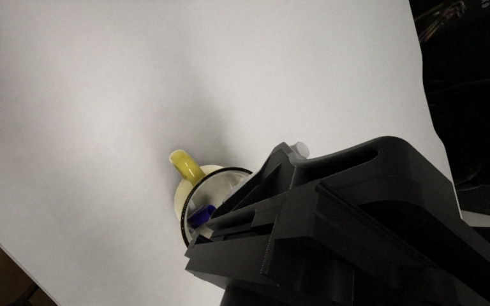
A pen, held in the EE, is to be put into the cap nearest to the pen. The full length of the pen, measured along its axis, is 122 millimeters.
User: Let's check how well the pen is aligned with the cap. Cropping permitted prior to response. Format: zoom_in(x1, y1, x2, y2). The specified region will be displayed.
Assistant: zoom_in(180, 170, 280, 270)
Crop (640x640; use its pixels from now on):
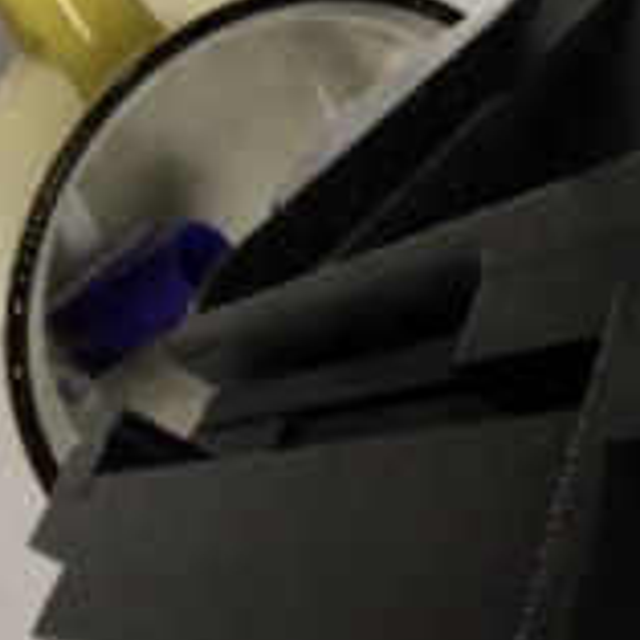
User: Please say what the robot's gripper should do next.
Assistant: Swing the pen's back end 15 degrees away from the viewer, pivoting on its leading end. Shift the pen 2.7 mm away from the viewer. Then push it straight in.
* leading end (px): (274, 213)
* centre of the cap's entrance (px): (205, 261)
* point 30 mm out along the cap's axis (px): (309, 189)
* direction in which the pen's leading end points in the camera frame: [-0.53, 0.48, 0.70]
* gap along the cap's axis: 22.8 mm
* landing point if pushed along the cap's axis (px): (196, 267)
